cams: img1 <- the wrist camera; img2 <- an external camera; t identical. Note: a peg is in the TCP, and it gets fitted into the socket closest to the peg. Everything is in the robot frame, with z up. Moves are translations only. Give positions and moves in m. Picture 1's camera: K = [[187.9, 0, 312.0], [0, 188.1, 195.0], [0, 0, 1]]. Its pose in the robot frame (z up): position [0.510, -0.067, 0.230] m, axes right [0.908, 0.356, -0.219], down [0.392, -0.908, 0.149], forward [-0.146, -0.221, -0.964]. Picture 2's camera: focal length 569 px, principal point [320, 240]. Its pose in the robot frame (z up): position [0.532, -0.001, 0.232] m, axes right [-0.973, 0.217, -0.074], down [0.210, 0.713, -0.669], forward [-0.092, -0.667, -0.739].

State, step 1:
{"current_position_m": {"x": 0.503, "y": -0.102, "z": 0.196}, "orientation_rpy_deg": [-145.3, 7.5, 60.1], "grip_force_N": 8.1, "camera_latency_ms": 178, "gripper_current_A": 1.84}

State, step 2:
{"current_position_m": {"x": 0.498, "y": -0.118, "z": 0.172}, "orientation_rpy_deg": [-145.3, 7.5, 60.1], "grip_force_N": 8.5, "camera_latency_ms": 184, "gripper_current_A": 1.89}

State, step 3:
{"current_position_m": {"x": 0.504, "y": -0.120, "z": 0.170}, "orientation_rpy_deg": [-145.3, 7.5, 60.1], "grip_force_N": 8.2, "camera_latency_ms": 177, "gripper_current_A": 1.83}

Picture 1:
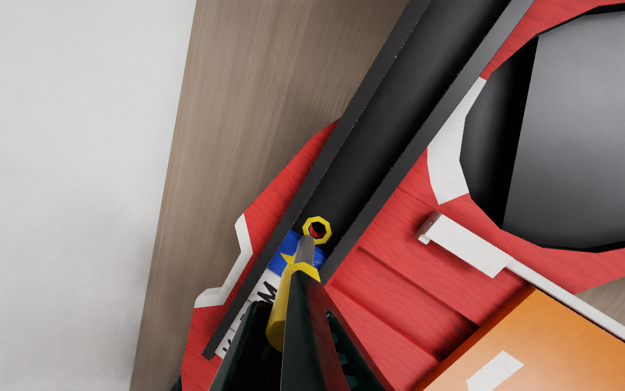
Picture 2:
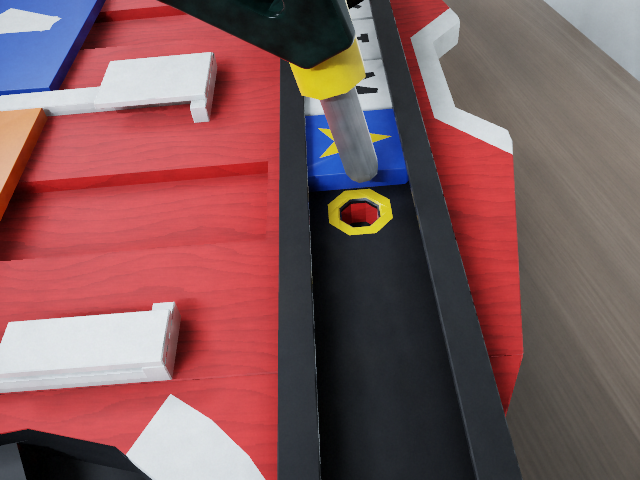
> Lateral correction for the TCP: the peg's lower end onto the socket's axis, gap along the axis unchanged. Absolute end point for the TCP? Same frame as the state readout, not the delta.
{"x": 0.507, "y": -0.116, "z": 0.170}
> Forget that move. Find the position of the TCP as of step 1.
{"x": 0.503, "y": -0.102, "z": 0.196}
